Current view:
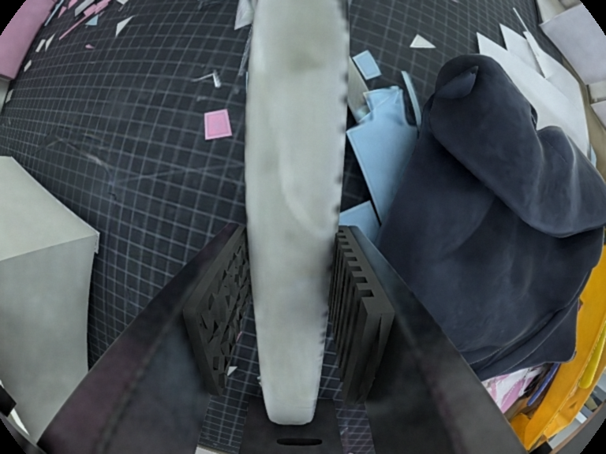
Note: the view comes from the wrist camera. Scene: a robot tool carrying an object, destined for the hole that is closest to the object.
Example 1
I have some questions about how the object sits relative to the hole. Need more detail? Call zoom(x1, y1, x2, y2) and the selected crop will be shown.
zoom(170, 254, 370, 454)
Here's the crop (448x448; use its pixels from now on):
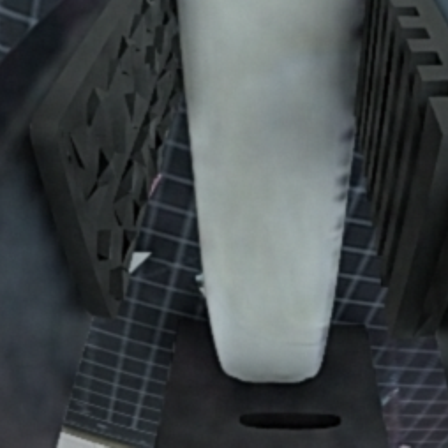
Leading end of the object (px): (270, 380)
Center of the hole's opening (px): (290, 421)
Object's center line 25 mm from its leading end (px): (271, 341)
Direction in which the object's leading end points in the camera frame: [-0.04, 0.92, 0.38]
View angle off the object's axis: 22.0 deg
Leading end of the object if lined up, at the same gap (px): (291, 404)
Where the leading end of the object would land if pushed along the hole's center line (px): (270, 397)
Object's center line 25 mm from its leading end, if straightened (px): (273, 319)
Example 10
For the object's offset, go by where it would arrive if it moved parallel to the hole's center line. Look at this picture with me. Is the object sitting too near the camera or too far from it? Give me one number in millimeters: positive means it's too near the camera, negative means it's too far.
-8.1 mm
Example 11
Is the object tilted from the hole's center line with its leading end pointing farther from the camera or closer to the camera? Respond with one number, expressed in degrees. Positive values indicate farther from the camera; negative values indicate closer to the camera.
14.9
